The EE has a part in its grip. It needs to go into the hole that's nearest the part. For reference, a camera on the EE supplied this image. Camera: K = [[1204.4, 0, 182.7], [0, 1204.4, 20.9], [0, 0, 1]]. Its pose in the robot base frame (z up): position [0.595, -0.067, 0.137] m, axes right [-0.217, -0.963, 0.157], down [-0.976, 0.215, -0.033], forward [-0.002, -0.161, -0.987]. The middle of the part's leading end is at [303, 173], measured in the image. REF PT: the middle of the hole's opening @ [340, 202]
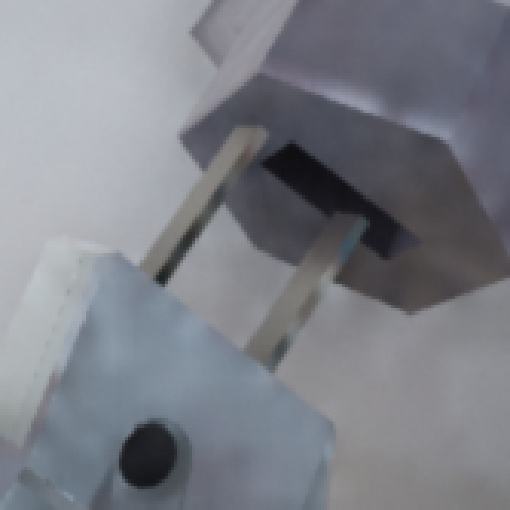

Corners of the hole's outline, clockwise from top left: [258, 163], [292, 140], [425, 242], [385, 260]
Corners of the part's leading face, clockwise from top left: [235, 125], [260, 125], [372, 222], [343, 218]
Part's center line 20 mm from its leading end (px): [174, 364]
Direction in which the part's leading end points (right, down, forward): [0.57, -0.76, 0.30]
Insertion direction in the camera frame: [0.46, -0.68, 0.57]
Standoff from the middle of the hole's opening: 1.5 mm
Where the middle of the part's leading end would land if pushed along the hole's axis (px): [310, 161]
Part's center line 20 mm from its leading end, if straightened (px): [202, 362]
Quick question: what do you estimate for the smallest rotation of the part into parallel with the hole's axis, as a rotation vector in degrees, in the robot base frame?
[14, 11, 0]
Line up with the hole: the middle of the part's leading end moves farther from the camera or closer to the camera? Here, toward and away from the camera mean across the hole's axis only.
Farther
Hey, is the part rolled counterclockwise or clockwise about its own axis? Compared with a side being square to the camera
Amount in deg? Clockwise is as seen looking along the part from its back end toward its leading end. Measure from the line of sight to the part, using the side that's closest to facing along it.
24 degrees clockwise
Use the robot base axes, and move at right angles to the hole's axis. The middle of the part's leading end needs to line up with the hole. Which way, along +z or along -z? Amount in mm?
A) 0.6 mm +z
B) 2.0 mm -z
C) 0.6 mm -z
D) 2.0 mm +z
B
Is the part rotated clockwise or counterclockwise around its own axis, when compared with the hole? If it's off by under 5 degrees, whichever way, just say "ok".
Clockwise
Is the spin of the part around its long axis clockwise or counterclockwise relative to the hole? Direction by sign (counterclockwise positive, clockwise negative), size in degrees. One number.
-10
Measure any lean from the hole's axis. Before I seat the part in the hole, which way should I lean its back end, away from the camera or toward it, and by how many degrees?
Toward the camera, by 17 degrees.
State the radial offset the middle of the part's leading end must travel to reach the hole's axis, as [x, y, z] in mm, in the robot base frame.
[-4.6, -2.4, -2.0]
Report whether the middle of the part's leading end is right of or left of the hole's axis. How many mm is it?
4.1 mm left
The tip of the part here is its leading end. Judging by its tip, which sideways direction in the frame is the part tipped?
Right
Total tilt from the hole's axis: 18 degrees
